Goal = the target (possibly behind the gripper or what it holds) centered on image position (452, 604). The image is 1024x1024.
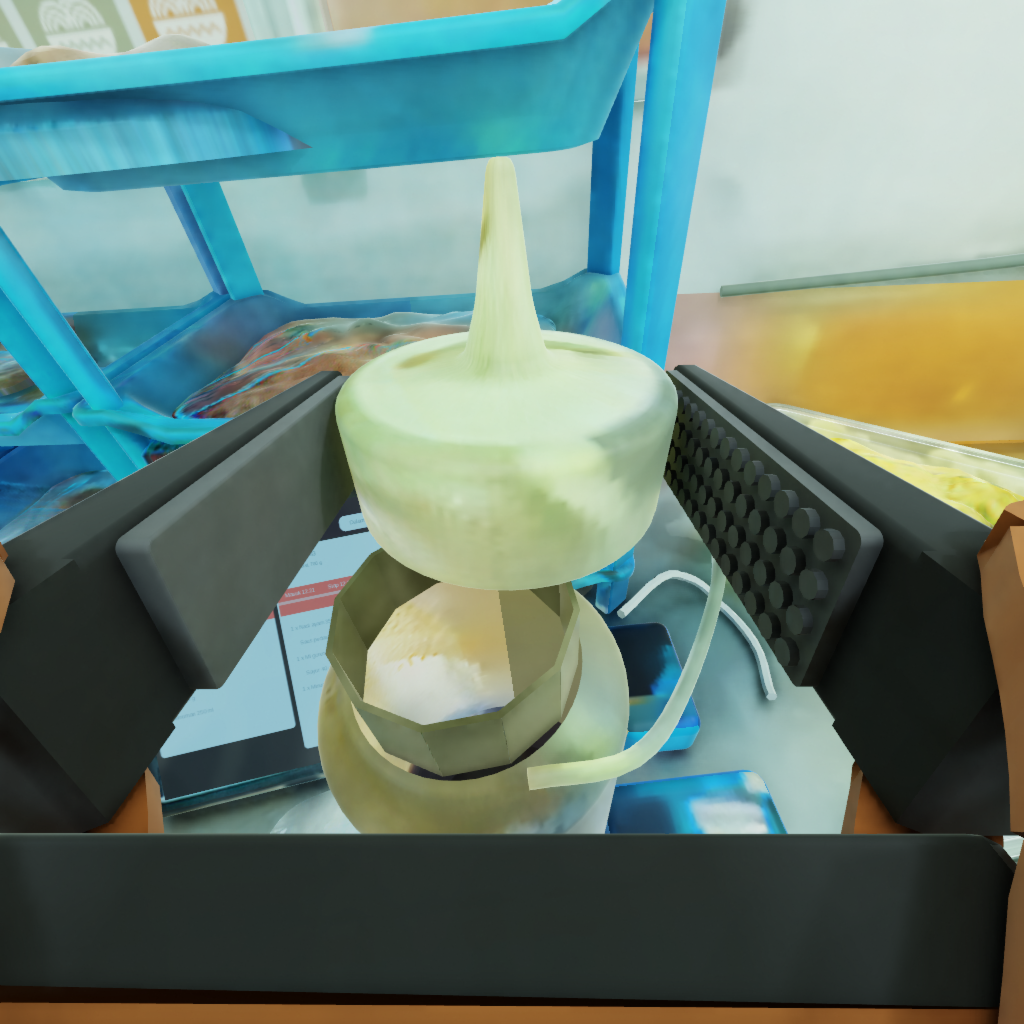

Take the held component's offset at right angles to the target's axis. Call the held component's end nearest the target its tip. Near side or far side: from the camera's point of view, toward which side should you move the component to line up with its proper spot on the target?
Near side
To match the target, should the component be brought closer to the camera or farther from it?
Closer
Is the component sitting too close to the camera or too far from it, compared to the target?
Too far
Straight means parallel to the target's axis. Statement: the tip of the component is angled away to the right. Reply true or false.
false
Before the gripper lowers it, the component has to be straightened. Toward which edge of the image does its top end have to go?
Left
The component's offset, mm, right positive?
17.3 mm
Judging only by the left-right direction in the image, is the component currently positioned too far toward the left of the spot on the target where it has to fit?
No
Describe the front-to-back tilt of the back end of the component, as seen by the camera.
Leaning away from the camera
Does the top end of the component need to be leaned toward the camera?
Yes
